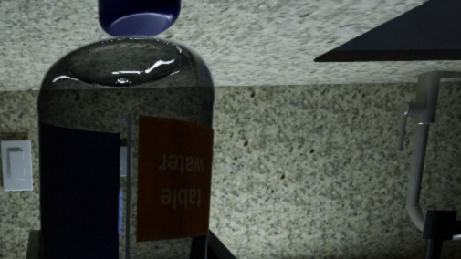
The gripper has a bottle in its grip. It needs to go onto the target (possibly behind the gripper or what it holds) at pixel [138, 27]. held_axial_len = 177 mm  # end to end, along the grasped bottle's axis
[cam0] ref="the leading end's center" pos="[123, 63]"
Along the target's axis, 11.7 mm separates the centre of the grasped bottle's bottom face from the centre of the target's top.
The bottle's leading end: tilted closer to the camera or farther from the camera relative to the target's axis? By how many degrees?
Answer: 1° farther

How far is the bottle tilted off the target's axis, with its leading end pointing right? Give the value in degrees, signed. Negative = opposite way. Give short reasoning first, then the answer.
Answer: Leading end at [123, 63]
50 mm back along its center line: [121, 192]
If it were straight, that would be at [124, 192]
The difference has a component of 2.7 px left
At about 2.41 px/mm, that's 2.7 / 2.41 = 1.1 mm
Its back end leans asin(1.1 / 50) = 1° that way, so its leading end points right
Final answer: 1

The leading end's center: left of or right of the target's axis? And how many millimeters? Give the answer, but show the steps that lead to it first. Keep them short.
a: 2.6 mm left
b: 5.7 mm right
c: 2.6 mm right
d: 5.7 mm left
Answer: Leading end at [123, 63], target at [138, 27]
Gap along the axis ≈ 11.7 mm
Pushed straight on, it lands at [123, 31]
Its miss has a component of 15.2 px left
Scale that way ≈ 2.65 px/mm
Offset = 15.2 / 2.65 = 5.7 mm
Final answer: d

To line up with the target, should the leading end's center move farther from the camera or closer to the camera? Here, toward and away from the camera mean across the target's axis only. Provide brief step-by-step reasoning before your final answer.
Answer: Leading end at [123, 63], target at [138, 27]
Gap along the axis ≈ 11.7 mm
Pushed straight on, it lands at [123, 31]
Its miss has a component of 2.0 px farther from the camera
Scale that way ≈ 1.13 px/mm
Offset = 2.0 / 1.13 = 1.8 mm
Final answer: closer
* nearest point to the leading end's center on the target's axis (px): [138, 60]
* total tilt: 2°
